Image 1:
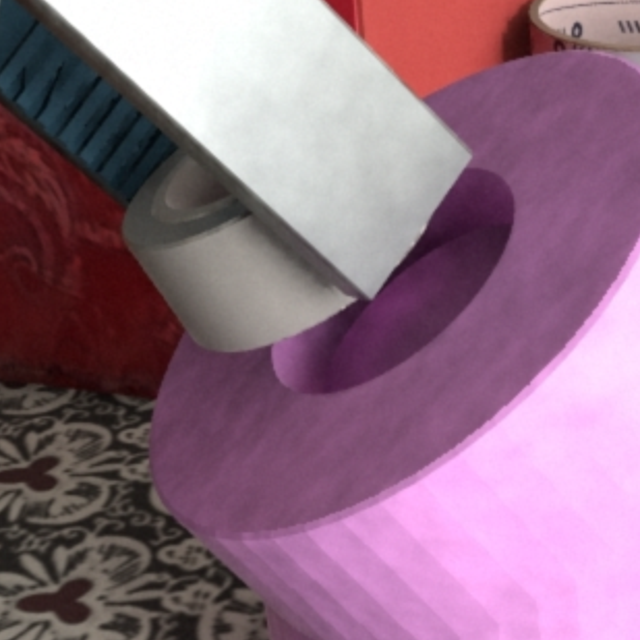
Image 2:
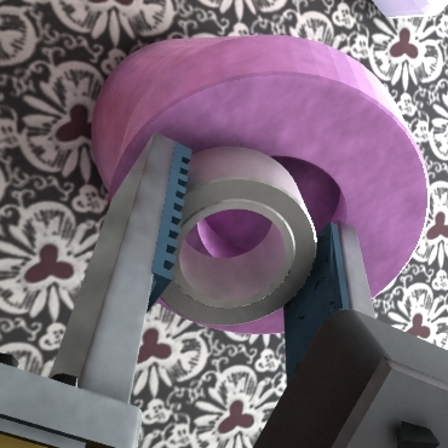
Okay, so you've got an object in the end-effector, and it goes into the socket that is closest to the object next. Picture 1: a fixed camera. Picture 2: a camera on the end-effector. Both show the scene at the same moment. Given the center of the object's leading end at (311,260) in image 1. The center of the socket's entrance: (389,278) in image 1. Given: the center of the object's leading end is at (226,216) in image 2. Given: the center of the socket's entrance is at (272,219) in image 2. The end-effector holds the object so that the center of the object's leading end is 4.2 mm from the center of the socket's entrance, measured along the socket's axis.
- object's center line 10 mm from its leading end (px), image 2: (229,236)
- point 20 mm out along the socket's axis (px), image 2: (278,270)
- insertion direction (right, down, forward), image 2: [-0.10, -0.48, 0.87]
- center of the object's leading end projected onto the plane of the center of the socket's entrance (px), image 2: (226,207)
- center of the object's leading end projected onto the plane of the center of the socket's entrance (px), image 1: (329,280)
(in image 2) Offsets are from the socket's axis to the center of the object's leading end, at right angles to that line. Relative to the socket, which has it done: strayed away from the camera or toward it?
toward
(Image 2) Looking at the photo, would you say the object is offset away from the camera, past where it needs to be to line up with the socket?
No
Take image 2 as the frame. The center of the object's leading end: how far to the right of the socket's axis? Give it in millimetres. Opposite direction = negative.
-12.0
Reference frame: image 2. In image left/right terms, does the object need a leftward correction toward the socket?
No
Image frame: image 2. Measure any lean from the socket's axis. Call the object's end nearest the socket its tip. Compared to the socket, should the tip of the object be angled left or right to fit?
Right.
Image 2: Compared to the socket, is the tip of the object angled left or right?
Left.
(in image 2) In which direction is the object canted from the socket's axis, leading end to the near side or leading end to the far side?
far side
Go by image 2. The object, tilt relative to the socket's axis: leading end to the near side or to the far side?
far side
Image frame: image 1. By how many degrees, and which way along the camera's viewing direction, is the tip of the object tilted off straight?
3° toward the camera
